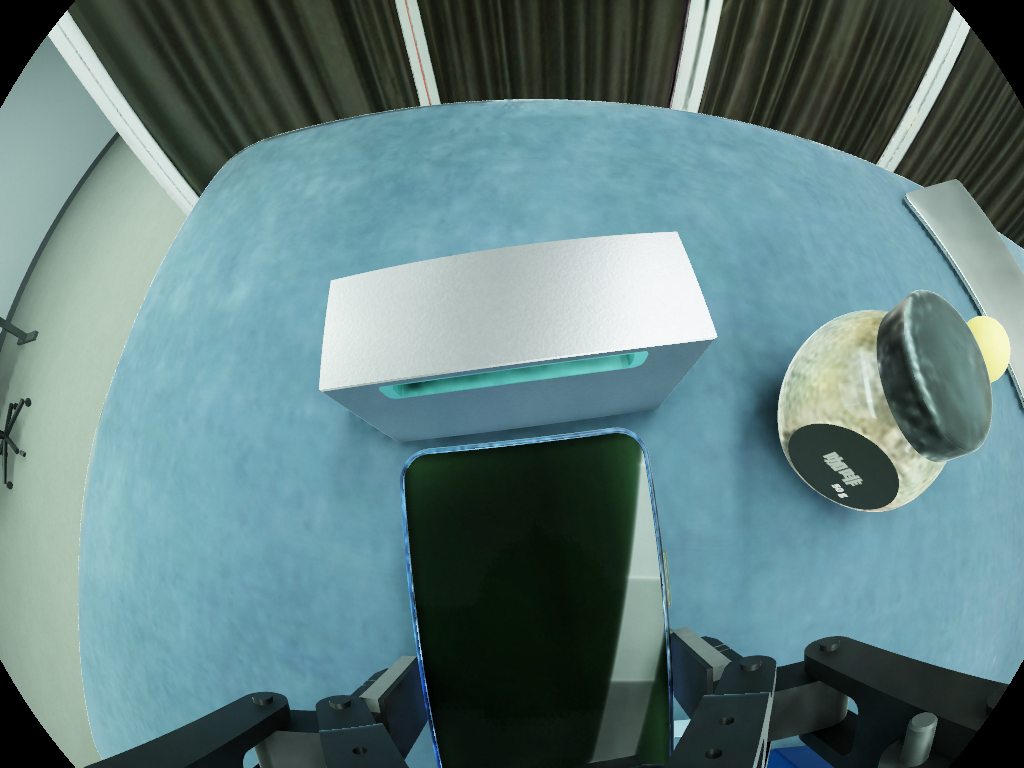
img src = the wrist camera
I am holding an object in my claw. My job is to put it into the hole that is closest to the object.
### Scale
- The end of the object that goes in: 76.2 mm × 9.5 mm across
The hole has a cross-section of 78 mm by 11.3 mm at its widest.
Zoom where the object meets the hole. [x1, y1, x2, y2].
[150, 198, 720, 768]
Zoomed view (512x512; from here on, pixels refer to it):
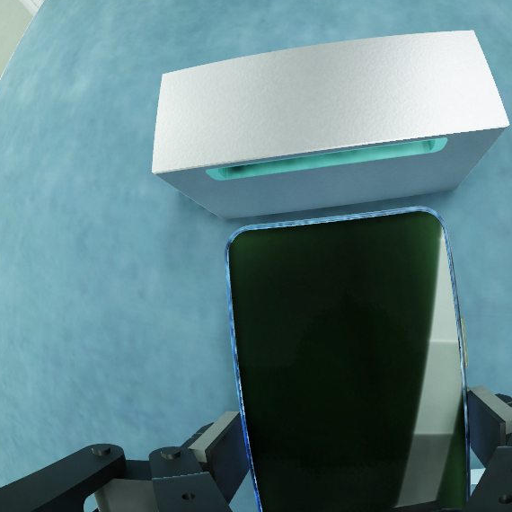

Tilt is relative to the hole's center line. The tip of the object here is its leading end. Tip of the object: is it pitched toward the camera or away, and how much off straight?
Toward, 2°

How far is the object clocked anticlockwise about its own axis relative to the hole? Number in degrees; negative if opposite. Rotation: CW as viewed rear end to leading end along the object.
-1

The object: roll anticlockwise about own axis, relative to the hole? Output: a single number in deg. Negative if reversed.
-1

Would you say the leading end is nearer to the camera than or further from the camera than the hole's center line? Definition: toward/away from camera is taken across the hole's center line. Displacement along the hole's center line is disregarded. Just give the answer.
Further

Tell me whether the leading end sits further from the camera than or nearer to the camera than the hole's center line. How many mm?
2.0 mm further

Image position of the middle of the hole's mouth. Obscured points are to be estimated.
(326, 160)

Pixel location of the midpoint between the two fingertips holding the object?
(356, 428)

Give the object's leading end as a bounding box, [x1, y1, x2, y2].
[234, 202, 429, 229]

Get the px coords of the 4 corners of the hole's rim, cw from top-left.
(215, 169), (436, 139), (431, 152), (226, 179)

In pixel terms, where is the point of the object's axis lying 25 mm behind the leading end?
(340, 291)

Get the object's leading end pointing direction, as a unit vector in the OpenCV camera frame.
[-0.10, -0.94, 0.33]

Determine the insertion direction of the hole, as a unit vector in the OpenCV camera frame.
[-0.11, -0.93, 0.36]

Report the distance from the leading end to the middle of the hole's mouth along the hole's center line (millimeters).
20.3

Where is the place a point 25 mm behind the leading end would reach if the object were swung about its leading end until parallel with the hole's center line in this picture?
(340, 291)

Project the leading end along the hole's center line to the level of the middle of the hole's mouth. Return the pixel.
(325, 162)
